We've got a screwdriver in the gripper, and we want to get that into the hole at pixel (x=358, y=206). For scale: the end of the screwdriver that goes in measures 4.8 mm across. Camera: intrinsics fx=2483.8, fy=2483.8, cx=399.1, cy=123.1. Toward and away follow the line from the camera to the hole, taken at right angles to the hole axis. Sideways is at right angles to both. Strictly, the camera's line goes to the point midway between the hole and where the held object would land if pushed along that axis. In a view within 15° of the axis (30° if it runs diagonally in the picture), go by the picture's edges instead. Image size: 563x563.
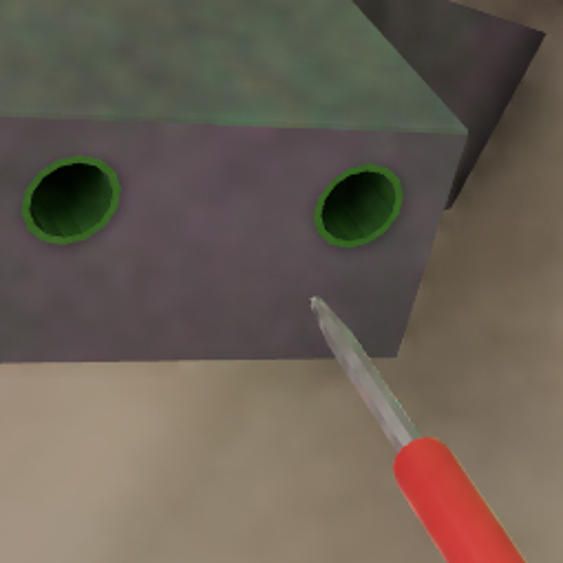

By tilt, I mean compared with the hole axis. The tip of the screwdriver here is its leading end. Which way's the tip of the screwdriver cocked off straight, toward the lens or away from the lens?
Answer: Away

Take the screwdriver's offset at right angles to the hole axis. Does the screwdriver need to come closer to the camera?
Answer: No.

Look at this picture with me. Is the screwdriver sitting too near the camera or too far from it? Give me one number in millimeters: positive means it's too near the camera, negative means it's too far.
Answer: +9.3 mm

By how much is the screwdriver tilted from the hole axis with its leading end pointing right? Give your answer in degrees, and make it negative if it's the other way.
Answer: 2
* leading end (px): [315, 301]
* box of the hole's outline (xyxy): [321, 170, 395, 241]
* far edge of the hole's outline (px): [377, 230]
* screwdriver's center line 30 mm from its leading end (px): [462, 526]
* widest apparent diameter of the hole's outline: 81 px
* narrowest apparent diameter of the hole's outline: 61 px
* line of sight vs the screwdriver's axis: 40°
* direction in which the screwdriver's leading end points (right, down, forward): [-0.38, -0.49, 0.78]
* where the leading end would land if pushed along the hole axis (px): [239, 195]
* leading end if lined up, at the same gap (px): [440, 308]
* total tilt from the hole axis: 2°
